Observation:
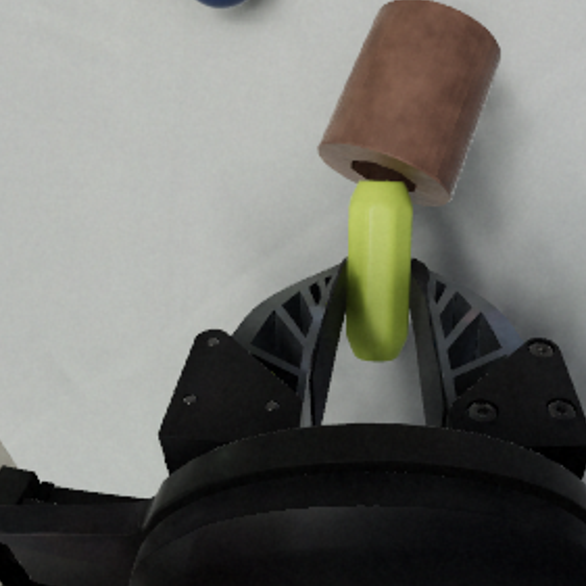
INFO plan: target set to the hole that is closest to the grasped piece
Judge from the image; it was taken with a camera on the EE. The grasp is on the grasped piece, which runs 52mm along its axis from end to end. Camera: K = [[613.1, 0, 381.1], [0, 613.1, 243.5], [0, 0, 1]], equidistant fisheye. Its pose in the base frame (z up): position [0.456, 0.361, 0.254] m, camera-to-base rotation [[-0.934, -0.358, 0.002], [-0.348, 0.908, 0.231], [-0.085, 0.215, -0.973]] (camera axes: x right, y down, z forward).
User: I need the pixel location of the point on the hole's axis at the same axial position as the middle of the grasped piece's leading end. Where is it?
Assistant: (380, 184)
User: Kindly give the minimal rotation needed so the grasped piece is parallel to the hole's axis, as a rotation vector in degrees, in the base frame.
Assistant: [16, 8, -18]
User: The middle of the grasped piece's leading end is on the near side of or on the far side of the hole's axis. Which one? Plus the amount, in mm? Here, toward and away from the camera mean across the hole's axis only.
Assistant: Can't tell exactly from this view: somewhere between 8.0 mm to the near side and 2.0 mm to the far side. A closer look or another angle would help.
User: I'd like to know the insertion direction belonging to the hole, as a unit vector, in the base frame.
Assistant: [0.00, -0.92, -0.40]
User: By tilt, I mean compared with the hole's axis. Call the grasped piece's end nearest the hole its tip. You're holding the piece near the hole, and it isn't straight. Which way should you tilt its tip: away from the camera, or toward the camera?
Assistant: away
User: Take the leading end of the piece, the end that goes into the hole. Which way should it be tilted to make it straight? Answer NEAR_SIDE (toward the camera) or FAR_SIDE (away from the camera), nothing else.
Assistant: FAR_SIDE
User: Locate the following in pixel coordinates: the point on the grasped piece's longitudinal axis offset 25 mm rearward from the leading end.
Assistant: (379, 266)
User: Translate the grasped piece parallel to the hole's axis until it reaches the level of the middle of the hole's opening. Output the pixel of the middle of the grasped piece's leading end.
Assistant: (384, 172)
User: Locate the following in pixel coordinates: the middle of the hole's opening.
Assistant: (383, 176)
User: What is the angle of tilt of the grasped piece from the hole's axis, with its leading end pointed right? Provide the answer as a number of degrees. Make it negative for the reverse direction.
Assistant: -20
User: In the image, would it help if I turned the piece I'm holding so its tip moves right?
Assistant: Yes
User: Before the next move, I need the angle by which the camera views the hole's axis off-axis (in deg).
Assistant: 74°
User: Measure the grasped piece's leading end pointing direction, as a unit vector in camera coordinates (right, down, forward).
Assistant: [0.03, -0.99, -0.11]
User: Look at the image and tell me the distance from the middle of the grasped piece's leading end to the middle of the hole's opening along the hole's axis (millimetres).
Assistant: 2.7 mm
